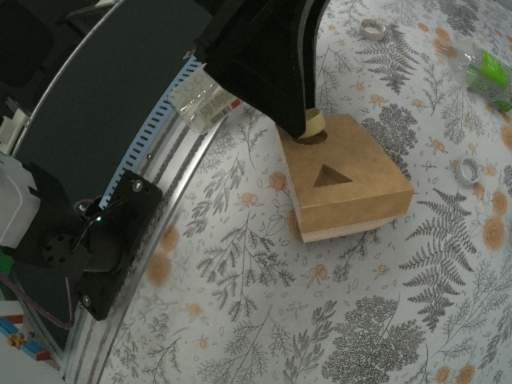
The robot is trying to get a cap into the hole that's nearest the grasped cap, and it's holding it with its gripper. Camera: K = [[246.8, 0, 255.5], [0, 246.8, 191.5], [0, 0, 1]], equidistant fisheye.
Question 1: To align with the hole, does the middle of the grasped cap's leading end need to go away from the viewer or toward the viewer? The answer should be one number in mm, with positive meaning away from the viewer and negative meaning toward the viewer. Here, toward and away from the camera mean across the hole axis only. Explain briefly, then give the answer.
Leading end at [309, 130], hole at [308, 135]
Gap along the axis ≈ 4.5 mm
Pushed straight in, it lands at [309, 135]
Its miss has a component of 0.1 px away from the viewer
Scale that way ≈ 0.55 px/mm
Offset = 0.1 / 0.55 = 0.2 mm
Answer: -0.2
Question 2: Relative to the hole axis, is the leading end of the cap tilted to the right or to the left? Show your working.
Leading end at [309, 130]
10 mm back along its center line: [305, 119]
If it were straight, that would be at [308, 119]
The difference has a component of 3.7 px to the left
At about 1.22 px/mm, that's 3.7 / 1.22 = 3.0 mm
Its rear end leans asin(3.0 / 10) = 17° that way, so its leading end points to the right
Answer: Right
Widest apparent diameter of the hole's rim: 38 px
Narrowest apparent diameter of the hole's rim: 18 px
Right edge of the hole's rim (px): [327, 135]
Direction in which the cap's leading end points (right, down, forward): [0.41, 0.76, 0.50]
